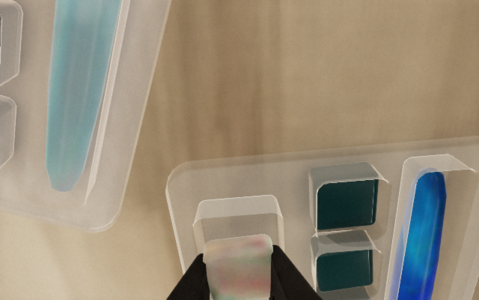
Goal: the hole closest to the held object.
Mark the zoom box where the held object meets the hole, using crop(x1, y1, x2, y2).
crop(140, 110, 330, 300)
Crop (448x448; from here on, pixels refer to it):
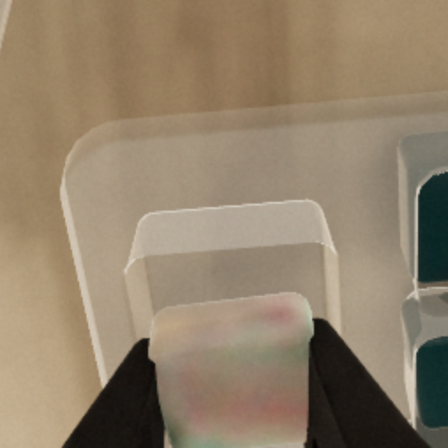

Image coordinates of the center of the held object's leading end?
(237,347)

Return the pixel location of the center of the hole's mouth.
(237,329)

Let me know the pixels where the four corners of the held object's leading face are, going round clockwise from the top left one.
(151,302), (305,283), (319,389), (175,406)

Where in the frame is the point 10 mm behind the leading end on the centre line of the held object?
(239,403)

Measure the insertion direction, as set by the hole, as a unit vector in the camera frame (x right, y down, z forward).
[-0.02, -0.45, 0.89]

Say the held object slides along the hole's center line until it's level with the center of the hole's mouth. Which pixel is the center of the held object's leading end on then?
(237,331)

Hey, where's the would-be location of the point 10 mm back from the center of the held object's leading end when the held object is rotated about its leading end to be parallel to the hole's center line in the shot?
(239,405)

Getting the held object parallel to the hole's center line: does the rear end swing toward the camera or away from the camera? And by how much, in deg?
2 deg away

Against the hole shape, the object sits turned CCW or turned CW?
CCW

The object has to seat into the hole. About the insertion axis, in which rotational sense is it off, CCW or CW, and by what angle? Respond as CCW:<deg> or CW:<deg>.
CCW:3

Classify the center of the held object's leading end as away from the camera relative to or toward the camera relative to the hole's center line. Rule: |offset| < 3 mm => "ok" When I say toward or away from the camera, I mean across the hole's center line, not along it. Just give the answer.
ok

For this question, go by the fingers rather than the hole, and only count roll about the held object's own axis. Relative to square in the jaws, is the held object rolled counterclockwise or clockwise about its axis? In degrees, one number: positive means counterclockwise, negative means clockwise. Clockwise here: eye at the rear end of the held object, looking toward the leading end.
7

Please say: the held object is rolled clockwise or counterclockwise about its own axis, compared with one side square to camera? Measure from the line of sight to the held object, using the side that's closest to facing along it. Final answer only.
Counterclockwise
